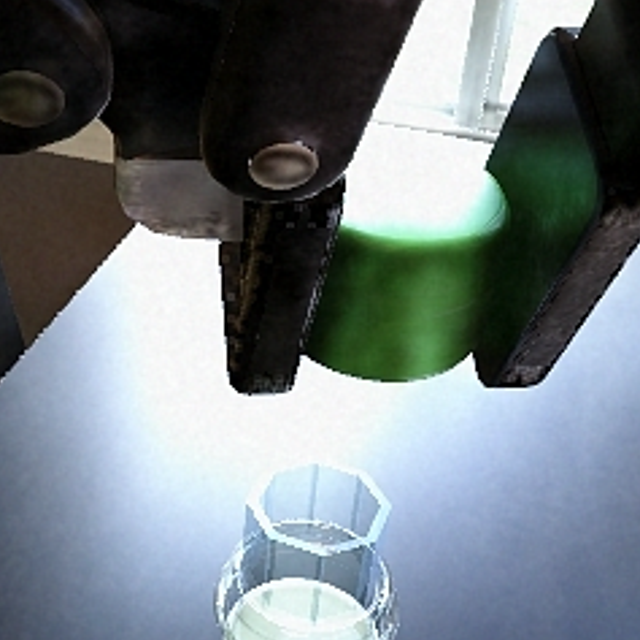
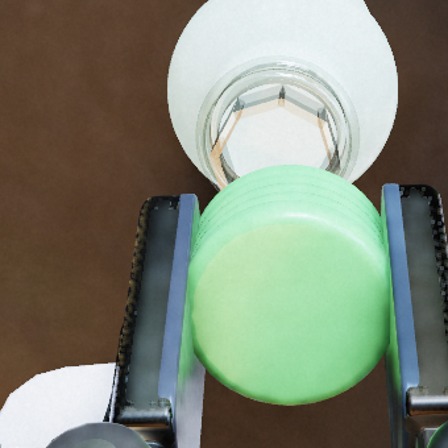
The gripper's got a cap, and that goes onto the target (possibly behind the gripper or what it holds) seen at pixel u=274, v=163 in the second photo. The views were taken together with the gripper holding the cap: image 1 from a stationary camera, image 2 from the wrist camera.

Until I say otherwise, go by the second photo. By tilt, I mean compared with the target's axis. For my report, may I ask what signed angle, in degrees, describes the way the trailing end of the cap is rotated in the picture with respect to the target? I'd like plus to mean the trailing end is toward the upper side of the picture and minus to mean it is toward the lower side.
-6°
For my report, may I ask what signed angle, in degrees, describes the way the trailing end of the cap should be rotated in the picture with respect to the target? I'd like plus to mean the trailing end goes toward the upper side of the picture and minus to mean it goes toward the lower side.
+6°
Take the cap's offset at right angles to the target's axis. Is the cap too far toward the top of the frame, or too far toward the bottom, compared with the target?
Too far toward the bottom
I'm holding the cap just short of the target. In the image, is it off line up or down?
down
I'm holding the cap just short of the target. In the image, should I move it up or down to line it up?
up
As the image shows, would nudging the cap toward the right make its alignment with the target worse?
Yes
